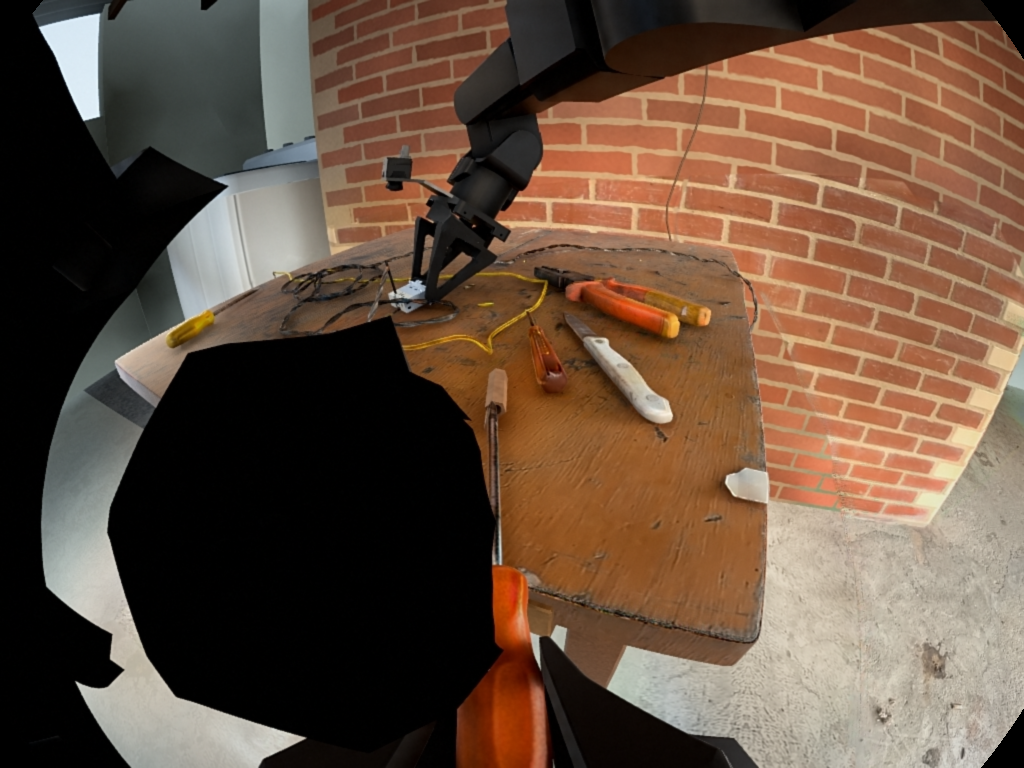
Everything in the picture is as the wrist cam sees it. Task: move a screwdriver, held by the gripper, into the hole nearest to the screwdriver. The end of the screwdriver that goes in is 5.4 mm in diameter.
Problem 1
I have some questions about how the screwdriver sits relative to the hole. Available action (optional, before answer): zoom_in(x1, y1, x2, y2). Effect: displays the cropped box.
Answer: zoom_in(430, 350, 530, 450)
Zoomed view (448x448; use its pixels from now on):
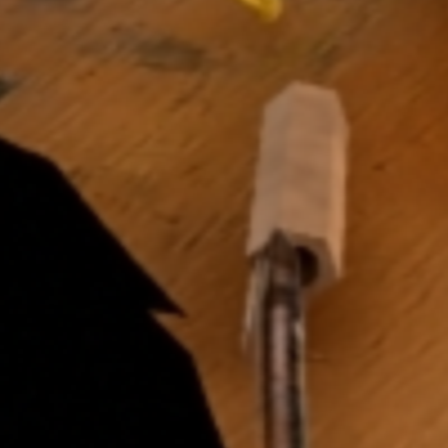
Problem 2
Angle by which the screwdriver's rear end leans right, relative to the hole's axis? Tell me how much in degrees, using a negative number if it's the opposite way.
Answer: 3.8
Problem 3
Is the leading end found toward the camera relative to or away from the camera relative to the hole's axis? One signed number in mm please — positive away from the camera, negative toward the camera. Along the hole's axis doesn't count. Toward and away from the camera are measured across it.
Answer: -7
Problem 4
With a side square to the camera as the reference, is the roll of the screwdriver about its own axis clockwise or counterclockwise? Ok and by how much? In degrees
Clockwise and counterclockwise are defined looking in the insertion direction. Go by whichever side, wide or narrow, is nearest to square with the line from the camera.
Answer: Unclear from this view: probably between 45.0° clockwise and 16.0° clockwise. I'd look again from closer, or from another side.
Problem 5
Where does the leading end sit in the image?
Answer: [276, 230]
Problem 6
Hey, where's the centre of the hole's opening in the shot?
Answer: [293, 267]
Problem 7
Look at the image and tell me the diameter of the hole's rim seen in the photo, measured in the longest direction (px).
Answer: 53 px
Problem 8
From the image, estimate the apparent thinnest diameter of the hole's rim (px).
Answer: 44 px
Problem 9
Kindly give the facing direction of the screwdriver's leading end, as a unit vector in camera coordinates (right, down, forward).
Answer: [-0.05, -0.53, 0.84]
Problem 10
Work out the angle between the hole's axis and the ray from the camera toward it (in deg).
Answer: 34.6°
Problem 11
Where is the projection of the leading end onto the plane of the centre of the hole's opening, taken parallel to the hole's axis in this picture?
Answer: [278, 215]
